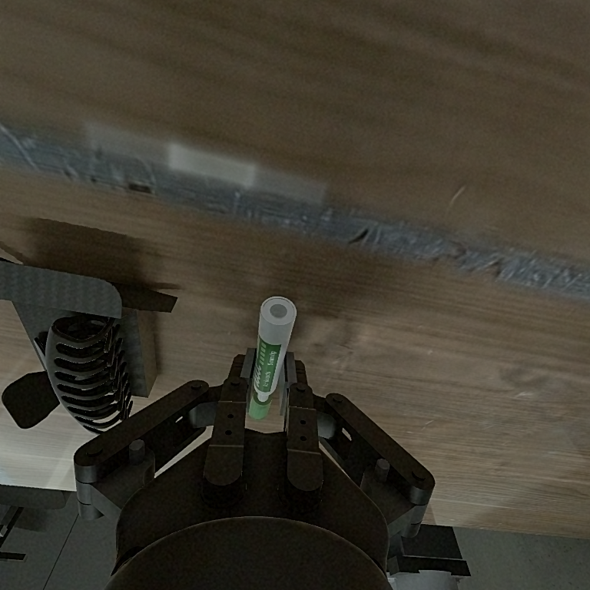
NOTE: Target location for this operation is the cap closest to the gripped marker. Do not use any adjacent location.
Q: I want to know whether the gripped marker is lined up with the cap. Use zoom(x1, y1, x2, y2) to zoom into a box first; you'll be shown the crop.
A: zoom(220, 350, 320, 450)
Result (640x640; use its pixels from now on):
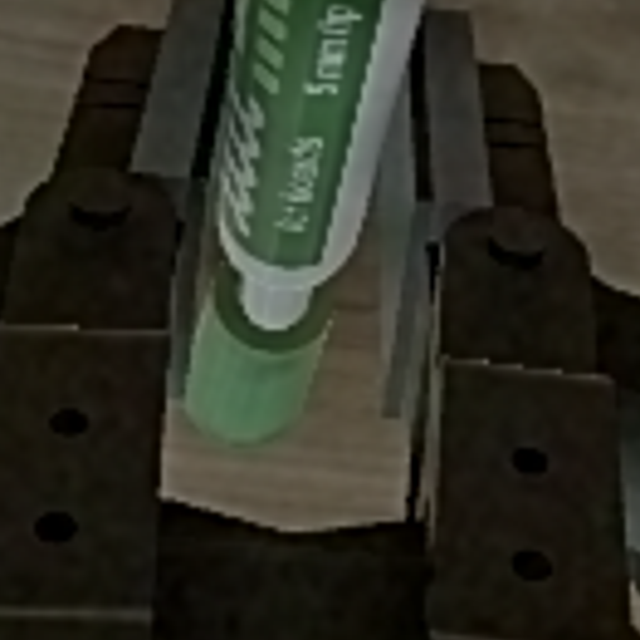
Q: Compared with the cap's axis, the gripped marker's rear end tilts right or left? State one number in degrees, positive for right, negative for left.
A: -3
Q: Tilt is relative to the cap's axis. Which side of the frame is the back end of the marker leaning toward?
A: Left
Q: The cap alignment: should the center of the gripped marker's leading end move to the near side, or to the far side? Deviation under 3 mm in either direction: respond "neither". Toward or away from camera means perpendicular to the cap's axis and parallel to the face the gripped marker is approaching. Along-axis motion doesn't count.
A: far side
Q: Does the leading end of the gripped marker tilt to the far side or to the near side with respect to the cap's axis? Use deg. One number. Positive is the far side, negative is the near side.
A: +10
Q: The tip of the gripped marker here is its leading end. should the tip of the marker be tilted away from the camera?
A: no
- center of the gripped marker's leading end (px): x=263, y=322
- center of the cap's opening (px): x=273, y=295
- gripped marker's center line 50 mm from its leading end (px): x=295, y=138
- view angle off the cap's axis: 32°
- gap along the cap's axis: 2 mm
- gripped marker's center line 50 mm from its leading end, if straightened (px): x=346, y=78
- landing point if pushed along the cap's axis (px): x=260, y=332
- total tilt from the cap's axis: 11°
